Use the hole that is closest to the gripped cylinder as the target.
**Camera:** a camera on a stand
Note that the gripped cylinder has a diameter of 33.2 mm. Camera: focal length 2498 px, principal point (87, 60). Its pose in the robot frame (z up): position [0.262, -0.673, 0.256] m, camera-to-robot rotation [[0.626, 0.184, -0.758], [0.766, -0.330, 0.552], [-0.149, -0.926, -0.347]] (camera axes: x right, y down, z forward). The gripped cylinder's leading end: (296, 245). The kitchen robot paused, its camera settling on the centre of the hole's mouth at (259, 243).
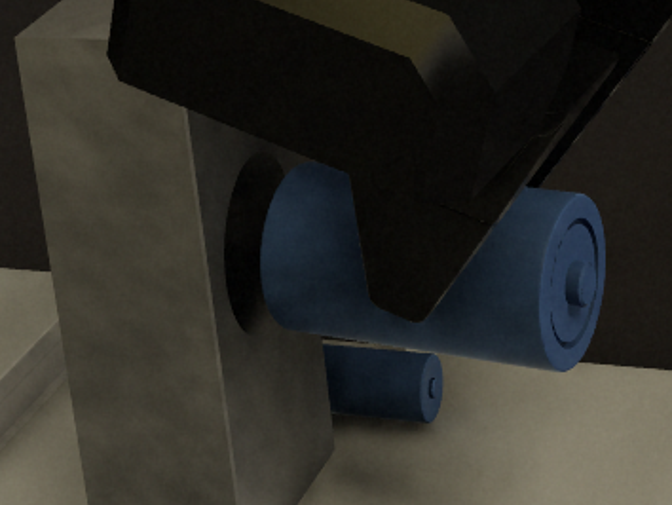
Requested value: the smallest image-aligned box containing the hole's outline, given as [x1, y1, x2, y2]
[224, 151, 293, 336]

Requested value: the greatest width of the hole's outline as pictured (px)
186 px

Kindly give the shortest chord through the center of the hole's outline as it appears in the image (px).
69 px

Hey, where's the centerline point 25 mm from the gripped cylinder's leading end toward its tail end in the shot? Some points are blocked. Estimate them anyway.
(412, 261)

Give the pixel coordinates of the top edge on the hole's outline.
(264, 151)

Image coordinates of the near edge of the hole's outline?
(224, 241)

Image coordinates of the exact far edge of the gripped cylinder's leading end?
(333, 247)

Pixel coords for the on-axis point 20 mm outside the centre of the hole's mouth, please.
(355, 248)

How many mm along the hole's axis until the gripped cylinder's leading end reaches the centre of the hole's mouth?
7.6 mm

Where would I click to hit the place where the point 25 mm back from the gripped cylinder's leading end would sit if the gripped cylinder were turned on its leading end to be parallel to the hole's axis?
(417, 251)

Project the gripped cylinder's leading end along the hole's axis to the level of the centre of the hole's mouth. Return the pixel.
(260, 243)

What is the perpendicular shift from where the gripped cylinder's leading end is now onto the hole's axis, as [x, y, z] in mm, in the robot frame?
[0.2, -0.4, 0.1]

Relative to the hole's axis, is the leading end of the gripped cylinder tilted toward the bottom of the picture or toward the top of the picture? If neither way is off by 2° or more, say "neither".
Up

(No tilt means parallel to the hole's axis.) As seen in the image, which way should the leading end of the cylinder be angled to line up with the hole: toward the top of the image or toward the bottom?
bottom

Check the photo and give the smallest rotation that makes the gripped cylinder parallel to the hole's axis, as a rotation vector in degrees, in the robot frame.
[1, -1, 7]

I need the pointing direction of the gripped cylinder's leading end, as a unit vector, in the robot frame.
[-0.94, -0.33, 0.02]

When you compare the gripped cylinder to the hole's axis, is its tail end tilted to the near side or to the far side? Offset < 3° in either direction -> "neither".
Near side

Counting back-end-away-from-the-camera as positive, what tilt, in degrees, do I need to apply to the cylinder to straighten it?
6 degrees
